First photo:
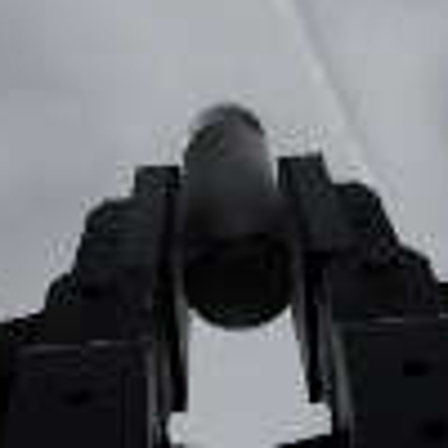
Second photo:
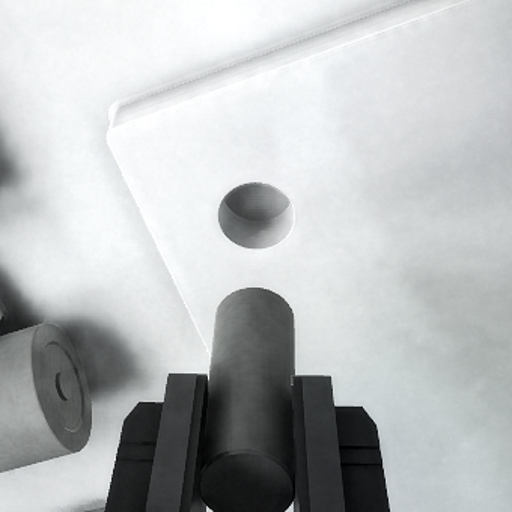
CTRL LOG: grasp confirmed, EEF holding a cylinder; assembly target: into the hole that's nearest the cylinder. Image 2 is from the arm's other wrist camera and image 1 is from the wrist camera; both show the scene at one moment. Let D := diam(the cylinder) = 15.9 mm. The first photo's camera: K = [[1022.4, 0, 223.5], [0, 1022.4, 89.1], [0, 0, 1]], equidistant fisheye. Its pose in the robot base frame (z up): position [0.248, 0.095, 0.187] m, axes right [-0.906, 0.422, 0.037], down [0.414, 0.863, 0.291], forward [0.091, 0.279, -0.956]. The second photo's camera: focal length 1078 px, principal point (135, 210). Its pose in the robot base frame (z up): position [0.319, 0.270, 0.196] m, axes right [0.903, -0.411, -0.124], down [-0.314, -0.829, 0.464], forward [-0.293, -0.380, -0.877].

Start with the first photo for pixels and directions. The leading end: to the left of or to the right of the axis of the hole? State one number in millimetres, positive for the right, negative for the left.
-0.2
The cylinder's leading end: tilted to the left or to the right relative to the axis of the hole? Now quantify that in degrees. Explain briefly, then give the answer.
Leading end at (226, 160)
30 mm back along its center line: (233, 227)
If it were straight, that would be at (233, 229)
The difference has a component of 0.2 px to the right
At about 6.39 px/mm, that's 0.2 / 6.39 = 0.0 mm
Its back end leans asin(0.0 / 30) = 0° that way
Answer: 0°
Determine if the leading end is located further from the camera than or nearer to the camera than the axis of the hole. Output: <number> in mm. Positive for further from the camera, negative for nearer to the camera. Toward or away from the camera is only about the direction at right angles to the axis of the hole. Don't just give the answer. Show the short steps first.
The first photo: leading end at (226, 160), hole at (225, 142)
The second photo: leading end at (254, 319), hole at (256, 216)
Let g be the gap along the axis, d the offset away from the first photo's camera, and s the offset to the right in the first photo
s ≈ -0.2 mm
In the first photo it looks 3.5 mm out along the axis: 0.34 g + 0.94 d = 3.5
In the second photo it looks 20.8 mm out along the axis: 0.47 g - 0.88 d + 0.08 s = 20.8
Solving: g = 30.6 mm, d = -7.3 mm
Answer: -7.3
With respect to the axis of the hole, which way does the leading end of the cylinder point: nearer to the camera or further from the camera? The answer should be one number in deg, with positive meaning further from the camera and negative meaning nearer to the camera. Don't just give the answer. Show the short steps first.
If it were straight, the cylinder would be seen about 21° from end-on
It's seen about 20° from end-on
Its back end leans 21 - 20 = 1° nearer to the camera, so its leading end points further from the camera
Answer: 1
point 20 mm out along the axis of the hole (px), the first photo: (229, 176)
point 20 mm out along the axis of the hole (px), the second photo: (253, 261)
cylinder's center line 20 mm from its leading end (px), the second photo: (251, 379)
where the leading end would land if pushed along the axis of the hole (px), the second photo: (258, 245)
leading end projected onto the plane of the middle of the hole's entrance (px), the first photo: (220, 109)
